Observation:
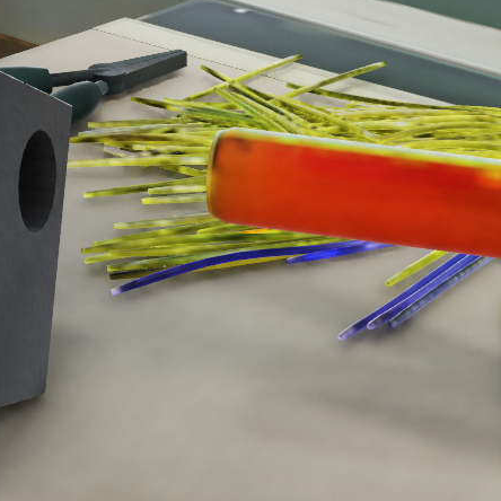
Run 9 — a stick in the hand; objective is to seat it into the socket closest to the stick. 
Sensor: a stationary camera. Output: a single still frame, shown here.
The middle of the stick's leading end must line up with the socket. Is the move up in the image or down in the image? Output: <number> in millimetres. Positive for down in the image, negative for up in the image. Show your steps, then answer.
Leading end at (216, 173), socket at (38, 181)
Gap along the axis ≈ 33.0 mm
Pushed straight in, it lands at (40, 148)
Its miss has a component of 33.4 px up in the image
Scale that way ≈ 5.57 px/mm
Offset = 33.4 / 5.57 = 6.0 mm
Final answer: 6.0
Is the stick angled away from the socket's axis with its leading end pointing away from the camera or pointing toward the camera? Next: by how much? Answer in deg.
0°
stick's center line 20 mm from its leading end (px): (324, 187)
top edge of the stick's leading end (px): (220, 127)
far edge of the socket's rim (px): (56, 183)
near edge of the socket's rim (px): (18, 179)
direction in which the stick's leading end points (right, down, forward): [-0.99, -0.14, 0.07]
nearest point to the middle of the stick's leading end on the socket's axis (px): (212, 207)
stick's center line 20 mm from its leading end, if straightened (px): (323, 189)
